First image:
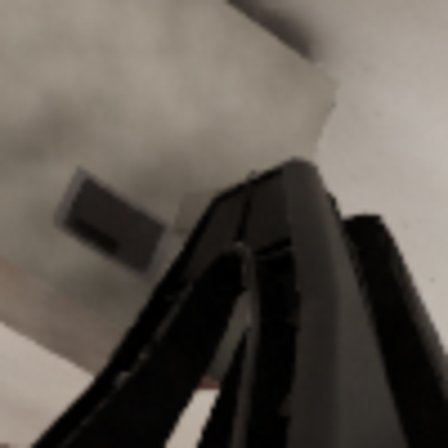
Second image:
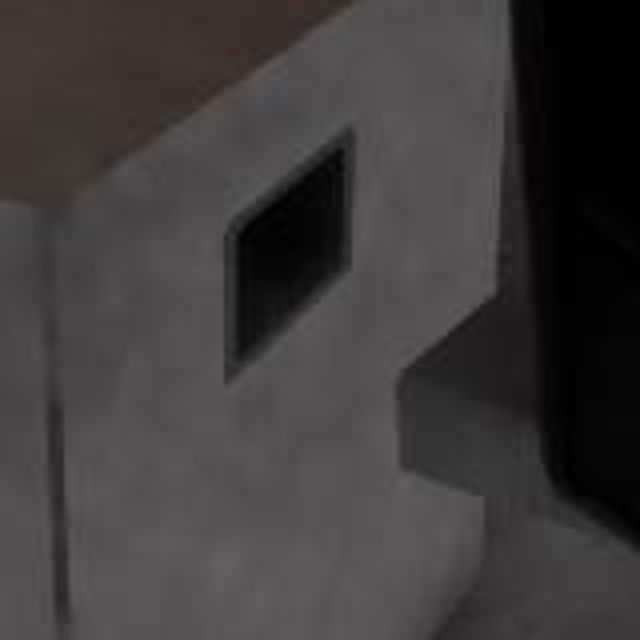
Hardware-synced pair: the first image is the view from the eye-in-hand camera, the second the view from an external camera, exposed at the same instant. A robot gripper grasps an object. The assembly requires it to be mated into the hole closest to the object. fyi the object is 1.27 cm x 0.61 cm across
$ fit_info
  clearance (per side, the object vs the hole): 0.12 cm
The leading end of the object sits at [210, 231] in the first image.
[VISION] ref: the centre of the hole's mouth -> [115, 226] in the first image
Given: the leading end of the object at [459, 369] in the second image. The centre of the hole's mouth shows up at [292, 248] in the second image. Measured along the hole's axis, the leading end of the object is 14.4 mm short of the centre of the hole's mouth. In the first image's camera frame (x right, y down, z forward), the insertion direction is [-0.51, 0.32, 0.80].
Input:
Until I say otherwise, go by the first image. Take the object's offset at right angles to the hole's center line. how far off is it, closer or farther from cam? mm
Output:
farther, 6.5 mm
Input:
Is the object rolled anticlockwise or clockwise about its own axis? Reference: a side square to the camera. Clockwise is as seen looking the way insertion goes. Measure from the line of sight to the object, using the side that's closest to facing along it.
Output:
clockwise
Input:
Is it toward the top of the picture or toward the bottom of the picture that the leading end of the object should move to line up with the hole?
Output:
up
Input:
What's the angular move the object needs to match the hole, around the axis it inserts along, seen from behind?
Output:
6 degrees clockwise
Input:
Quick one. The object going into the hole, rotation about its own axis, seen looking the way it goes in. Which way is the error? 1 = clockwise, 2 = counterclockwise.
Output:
2
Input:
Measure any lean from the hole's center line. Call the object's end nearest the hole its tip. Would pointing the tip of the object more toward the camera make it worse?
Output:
Yes
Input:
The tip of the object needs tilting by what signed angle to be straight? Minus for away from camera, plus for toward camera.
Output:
-7°
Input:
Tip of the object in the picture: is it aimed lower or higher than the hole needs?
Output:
higher
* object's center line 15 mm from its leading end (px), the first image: [283, 224]
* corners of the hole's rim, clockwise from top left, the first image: [85, 176], [165, 227], [144, 275], [61, 224]
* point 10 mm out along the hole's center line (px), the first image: [145, 214]
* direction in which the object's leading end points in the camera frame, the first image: [-0.64, 0.20, 0.74]
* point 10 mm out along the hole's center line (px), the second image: [443, 279]
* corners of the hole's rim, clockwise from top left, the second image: [236, 231], [344, 142], [342, 264], [237, 362]
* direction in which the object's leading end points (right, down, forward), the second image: [-0.85, -0.24, 0.47]
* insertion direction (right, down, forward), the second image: [-0.93, -0.18, 0.31]
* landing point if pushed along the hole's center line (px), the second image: [231, 319]
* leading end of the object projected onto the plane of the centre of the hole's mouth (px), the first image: [162, 247]
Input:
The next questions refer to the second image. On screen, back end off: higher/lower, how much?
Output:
Lower, 4°
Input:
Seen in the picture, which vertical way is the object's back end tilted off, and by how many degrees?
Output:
Down, 4°
